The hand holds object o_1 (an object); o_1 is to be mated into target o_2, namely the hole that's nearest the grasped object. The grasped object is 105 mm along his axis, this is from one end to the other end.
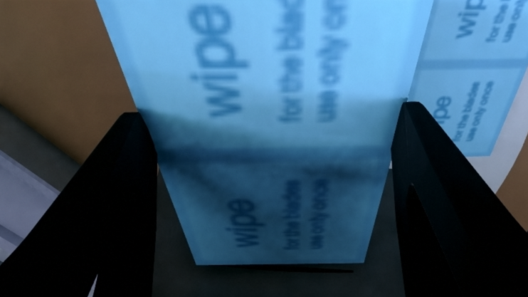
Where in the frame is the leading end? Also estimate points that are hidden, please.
(279, 263)

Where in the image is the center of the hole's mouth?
(275, 268)

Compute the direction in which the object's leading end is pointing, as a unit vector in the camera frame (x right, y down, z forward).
[0.04, 0.64, 0.77]

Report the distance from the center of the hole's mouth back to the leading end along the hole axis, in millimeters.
8 mm

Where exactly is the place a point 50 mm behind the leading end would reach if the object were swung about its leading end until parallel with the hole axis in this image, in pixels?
(312, 163)

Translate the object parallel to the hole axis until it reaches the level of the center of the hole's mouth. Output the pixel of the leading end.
(276, 274)

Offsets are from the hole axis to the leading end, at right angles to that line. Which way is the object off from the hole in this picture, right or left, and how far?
Right, 1 mm

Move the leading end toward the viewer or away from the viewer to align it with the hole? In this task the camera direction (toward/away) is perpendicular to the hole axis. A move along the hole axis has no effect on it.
Away

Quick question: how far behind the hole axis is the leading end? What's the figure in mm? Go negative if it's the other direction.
-2

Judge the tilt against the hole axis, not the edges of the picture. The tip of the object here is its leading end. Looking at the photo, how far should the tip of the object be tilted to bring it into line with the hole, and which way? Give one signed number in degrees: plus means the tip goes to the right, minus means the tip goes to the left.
-9.4°

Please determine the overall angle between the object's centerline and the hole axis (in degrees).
9.8°
